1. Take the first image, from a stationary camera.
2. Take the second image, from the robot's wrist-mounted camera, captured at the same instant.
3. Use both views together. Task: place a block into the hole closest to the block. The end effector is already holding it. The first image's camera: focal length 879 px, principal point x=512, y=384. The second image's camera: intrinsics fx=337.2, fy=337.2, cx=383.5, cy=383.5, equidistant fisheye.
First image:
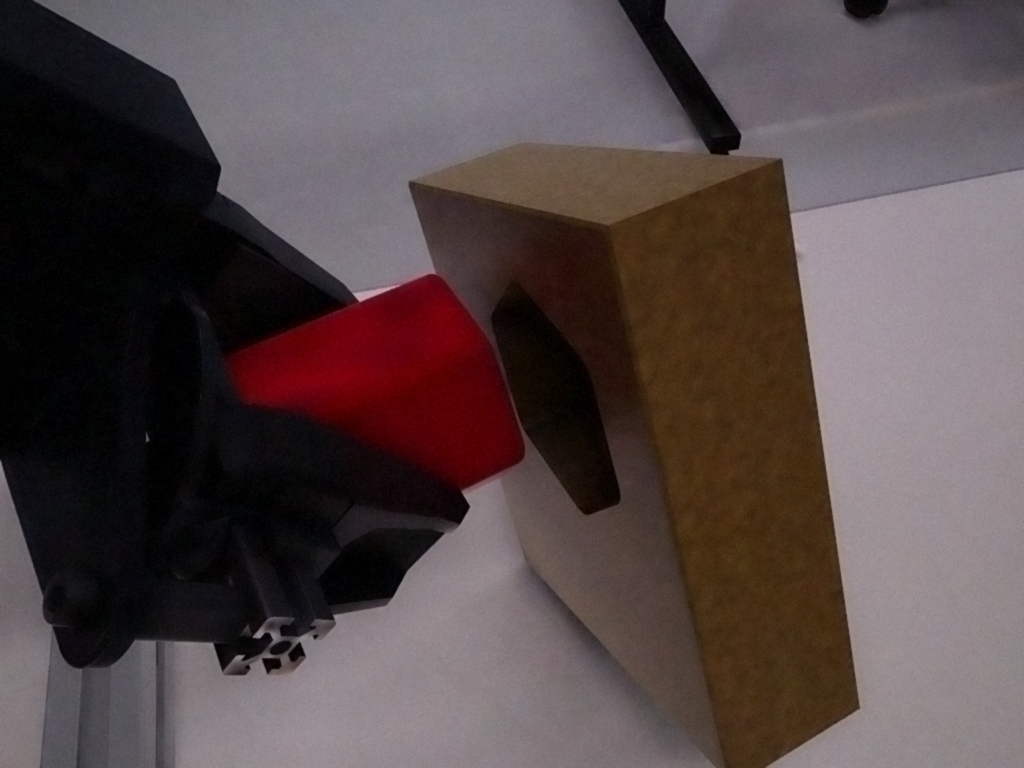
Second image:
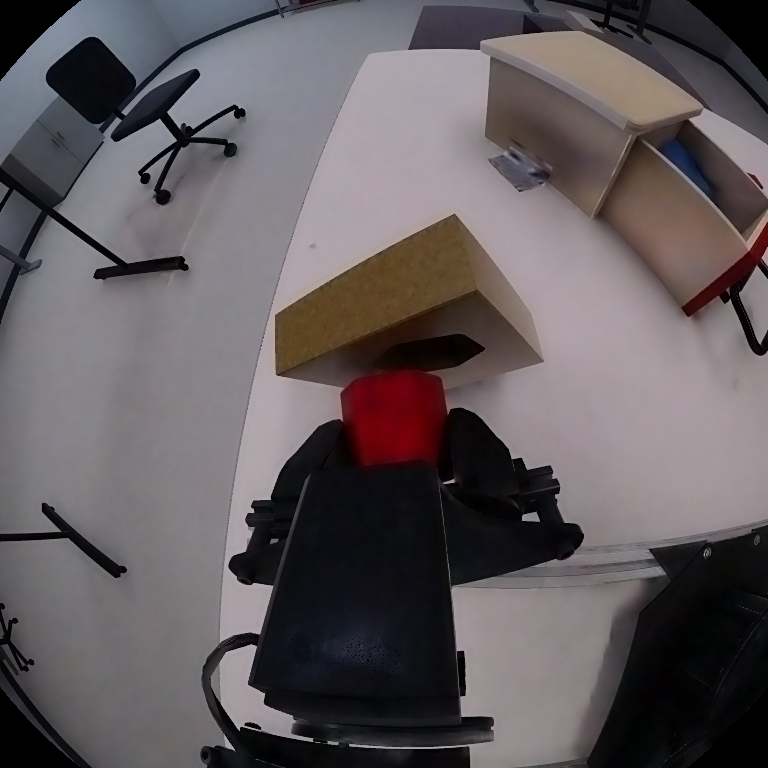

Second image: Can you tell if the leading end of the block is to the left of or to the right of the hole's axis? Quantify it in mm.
Left, 17.1 mm

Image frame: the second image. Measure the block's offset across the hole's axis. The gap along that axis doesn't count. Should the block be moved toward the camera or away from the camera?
toward the camera

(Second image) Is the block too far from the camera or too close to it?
Too far from the camera, by 6.3 mm.

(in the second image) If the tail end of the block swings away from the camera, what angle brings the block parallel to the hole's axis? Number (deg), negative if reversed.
-2

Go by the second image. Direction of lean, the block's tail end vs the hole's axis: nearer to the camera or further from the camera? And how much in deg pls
Further, 2°

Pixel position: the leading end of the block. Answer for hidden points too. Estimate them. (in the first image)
x=476, y=374

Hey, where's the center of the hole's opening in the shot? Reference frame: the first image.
x=550, y=402

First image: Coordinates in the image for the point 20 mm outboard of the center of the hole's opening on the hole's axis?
x=448, y=447

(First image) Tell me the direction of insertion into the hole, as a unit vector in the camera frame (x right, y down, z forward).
[0.88, -0.38, 0.28]

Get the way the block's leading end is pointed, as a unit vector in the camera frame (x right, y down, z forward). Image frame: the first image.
[0.88, -0.40, 0.26]

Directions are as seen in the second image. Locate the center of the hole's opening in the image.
x=429, y=357

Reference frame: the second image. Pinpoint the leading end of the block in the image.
x=390, y=383

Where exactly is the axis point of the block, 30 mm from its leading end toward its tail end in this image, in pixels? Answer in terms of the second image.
x=400, y=456

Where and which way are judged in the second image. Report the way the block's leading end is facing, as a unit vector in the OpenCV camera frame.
[-0.13, -0.97, 0.22]

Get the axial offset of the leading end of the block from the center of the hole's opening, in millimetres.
6.5 mm

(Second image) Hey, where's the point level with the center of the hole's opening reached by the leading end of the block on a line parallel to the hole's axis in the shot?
x=388, y=368

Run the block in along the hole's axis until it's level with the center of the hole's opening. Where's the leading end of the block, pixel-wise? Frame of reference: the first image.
x=506, y=361

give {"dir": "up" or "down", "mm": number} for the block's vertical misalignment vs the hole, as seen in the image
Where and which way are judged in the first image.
{"dir": "up", "mm": 10.2}

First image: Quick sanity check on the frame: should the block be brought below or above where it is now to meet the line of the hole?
Below

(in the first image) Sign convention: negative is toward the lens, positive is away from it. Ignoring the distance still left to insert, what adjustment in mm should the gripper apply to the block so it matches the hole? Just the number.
-15.1

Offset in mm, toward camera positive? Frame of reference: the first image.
-15.1 mm

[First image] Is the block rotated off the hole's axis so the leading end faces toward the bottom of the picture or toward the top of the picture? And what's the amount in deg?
Up, 1°

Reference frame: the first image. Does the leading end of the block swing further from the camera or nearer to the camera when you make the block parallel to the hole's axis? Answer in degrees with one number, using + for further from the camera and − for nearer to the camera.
1
